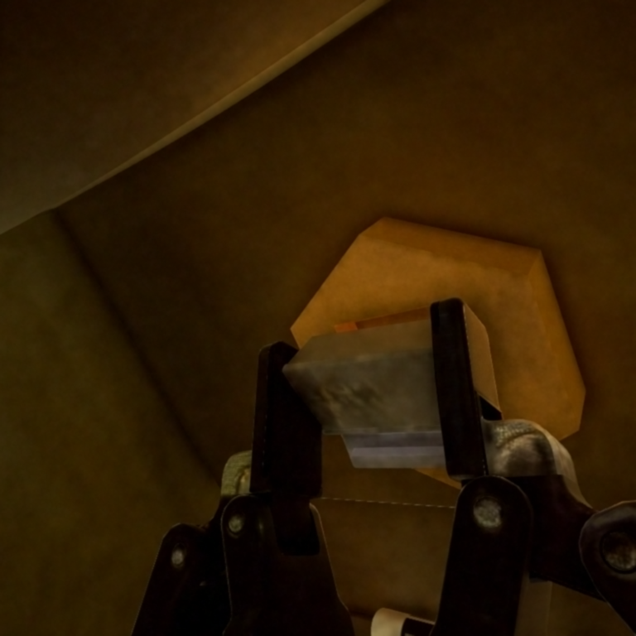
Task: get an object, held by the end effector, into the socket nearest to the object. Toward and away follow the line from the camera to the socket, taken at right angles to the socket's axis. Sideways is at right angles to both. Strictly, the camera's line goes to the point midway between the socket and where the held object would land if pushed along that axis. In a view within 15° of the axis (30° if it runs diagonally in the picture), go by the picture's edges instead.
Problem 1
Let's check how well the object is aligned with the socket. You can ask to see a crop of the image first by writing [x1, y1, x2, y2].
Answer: [170, 260, 540, 630]
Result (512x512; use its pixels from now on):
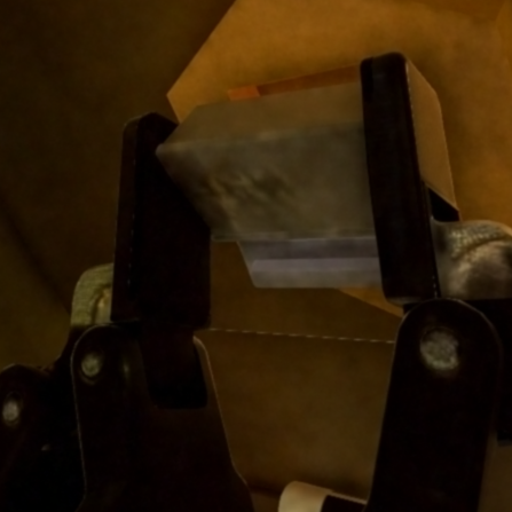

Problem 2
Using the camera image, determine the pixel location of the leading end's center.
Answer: (318, 181)

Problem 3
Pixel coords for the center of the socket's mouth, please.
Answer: (340, 157)

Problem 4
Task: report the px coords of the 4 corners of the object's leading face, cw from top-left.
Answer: (194, 104), (400, 73), (450, 263), (255, 266)

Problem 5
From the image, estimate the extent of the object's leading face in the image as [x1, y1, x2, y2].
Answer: [194, 73, 450, 266]

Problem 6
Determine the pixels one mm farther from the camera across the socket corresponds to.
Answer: 3.4

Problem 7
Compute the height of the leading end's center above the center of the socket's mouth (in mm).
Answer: 16.8

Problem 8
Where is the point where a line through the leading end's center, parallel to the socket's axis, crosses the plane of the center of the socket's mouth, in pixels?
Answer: (347, 139)

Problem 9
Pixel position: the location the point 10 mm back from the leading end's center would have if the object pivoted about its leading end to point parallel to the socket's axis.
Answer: (299, 210)

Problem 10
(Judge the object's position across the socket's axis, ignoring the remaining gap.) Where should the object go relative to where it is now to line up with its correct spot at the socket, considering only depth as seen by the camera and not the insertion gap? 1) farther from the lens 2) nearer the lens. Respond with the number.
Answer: 1

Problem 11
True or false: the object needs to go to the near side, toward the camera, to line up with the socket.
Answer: False

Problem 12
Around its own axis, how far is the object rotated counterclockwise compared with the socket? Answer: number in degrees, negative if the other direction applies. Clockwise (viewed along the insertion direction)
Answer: -6

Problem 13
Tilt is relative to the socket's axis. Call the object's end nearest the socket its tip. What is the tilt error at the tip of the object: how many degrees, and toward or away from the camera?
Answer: 5° away from the camera

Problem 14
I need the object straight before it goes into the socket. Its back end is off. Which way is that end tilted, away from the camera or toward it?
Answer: Toward the camera.

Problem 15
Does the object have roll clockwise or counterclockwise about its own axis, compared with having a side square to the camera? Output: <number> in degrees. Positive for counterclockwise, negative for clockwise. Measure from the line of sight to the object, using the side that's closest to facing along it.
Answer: 36

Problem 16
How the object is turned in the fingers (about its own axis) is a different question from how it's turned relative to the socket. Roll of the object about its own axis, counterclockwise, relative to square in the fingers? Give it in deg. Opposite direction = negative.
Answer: -6

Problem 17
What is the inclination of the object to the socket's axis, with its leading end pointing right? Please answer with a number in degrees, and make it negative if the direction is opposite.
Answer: -6

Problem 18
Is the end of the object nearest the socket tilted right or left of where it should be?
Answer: left
